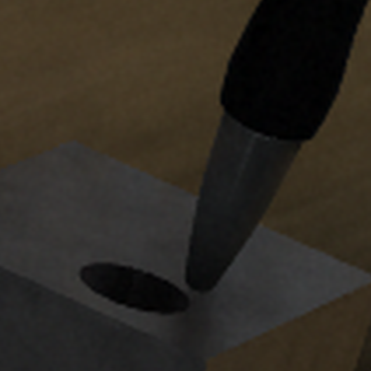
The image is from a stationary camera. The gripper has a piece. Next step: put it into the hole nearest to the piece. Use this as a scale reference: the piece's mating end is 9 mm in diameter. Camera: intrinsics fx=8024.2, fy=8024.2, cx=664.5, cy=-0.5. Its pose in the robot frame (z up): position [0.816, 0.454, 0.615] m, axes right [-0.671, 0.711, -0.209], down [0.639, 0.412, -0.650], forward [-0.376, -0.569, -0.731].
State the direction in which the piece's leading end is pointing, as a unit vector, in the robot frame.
[0.69, -0.08, -0.72]
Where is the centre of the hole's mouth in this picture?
(134, 288)
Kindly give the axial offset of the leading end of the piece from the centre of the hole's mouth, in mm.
0.7 mm
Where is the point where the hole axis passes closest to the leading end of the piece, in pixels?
(137, 281)
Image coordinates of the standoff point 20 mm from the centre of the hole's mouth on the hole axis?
(197, 87)
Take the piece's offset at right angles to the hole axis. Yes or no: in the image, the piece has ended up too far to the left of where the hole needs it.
No
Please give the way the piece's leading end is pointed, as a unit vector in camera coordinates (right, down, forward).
[-0.37, 0.87, 0.31]
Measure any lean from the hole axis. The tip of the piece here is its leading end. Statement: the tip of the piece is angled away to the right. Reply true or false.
false
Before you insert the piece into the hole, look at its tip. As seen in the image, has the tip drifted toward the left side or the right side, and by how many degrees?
The left side, 5 degrees
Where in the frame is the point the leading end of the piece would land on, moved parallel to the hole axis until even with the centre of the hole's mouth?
(194, 294)
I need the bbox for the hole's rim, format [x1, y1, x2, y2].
[79, 263, 190, 313]
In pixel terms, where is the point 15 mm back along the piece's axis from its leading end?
(256, 143)
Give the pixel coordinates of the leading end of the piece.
(197, 287)
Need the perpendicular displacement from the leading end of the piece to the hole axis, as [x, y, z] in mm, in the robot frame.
[4.4, -2.0, 4.0]
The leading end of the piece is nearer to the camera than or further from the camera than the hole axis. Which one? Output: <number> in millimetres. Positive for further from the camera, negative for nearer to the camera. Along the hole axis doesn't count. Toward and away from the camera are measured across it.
+3.3
